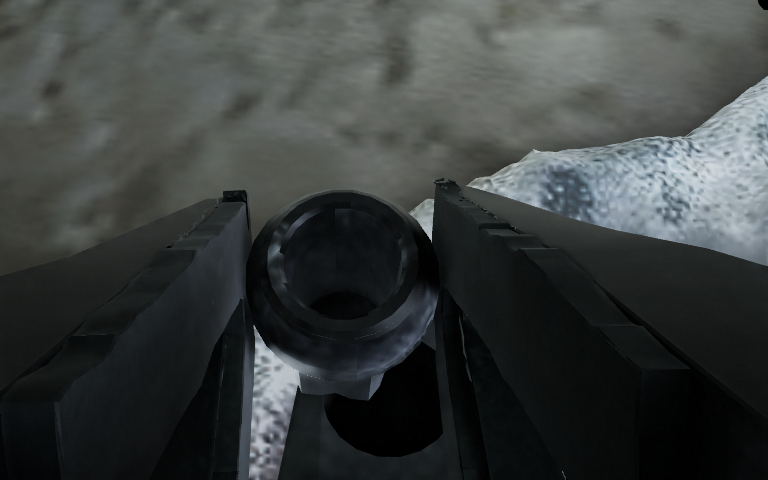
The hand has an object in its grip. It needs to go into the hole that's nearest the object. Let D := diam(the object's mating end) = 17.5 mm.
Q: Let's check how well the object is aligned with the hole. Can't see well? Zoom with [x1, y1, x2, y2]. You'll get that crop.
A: [90, 30, 540, 480]
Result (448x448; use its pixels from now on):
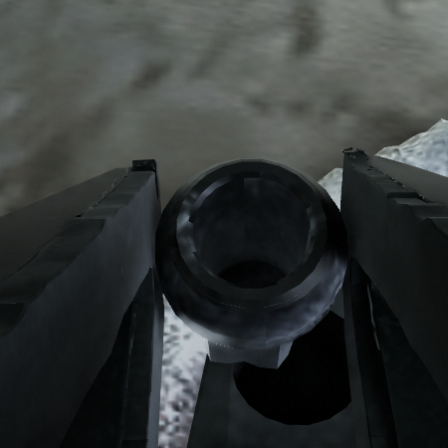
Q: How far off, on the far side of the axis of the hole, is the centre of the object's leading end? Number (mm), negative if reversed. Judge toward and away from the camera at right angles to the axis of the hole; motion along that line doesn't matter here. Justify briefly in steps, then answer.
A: Lower end at [251, 311], hole at [298, 361]
Gap along the axis ≈ 6.5 mm
Pushed straight in, it lands at [251, 333]
Its miss has a component of 26.1 px away from the camera
Scale that way ≈ 6.52 px/mm
Offset = 26.1 / 6.52 = 4.0 mm
=> 4.0
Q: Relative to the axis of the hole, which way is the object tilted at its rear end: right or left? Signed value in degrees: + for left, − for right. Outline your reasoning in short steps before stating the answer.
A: Lower end at [251, 311]
20 mm back along its center line: [251, 257]
If it were straight, that would be at [250, 230]
The difference has a component of 2.8 px right
At about 8.67 px/mm, that's 2.8 / 8.67 = 0.3 mm
Its rear end leans asin(0.3 / 20) = 1° that way, so its lower end points left
=> -1
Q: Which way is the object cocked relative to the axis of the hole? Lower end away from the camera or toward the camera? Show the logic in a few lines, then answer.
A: If it were straight, the object would be seen about 28° from end-on
It's seen about 18° from end-on
Its rear end leans 28 - 18 = 10° toward the camera, so its lower end points away from the camera
=> Away
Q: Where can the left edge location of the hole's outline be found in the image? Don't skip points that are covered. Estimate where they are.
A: [230, 358]
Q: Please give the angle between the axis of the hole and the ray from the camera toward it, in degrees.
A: 25
